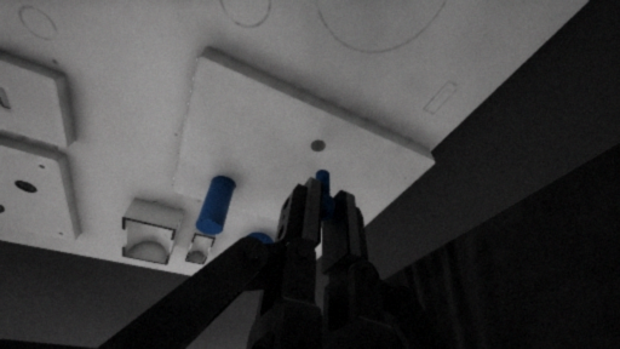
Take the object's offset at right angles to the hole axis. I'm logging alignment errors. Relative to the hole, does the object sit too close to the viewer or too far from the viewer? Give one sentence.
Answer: It sits too far from the viewer.

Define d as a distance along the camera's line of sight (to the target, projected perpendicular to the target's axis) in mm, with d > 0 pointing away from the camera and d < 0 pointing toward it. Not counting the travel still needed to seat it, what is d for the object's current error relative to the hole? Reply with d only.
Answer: 6

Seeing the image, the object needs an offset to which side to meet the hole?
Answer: The left
